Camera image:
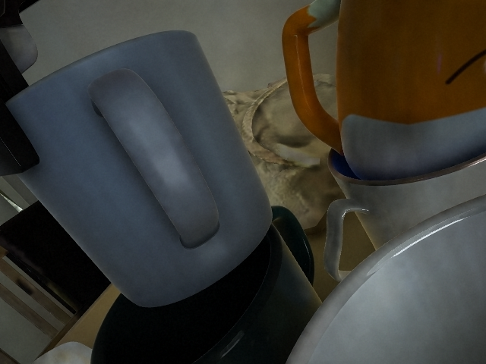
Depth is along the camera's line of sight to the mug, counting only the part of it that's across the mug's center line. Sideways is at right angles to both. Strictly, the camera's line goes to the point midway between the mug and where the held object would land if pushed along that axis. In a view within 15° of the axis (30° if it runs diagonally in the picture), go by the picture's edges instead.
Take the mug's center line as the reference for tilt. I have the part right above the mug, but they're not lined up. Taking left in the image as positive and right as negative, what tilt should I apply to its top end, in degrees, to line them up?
5°

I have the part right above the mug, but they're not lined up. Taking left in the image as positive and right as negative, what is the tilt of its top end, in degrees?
-5°

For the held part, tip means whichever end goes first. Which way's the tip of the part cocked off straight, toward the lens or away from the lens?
Toward

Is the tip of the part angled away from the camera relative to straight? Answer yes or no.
no

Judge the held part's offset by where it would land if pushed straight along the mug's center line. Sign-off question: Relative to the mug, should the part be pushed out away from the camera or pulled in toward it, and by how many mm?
In toward the camera, 6.8 mm

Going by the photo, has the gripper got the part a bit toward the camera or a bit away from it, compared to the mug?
A bit away from the camera, 6.8 mm.

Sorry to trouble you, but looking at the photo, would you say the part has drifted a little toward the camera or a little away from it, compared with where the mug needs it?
away

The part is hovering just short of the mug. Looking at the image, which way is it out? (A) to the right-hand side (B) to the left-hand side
A

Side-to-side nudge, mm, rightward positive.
-16.8 mm
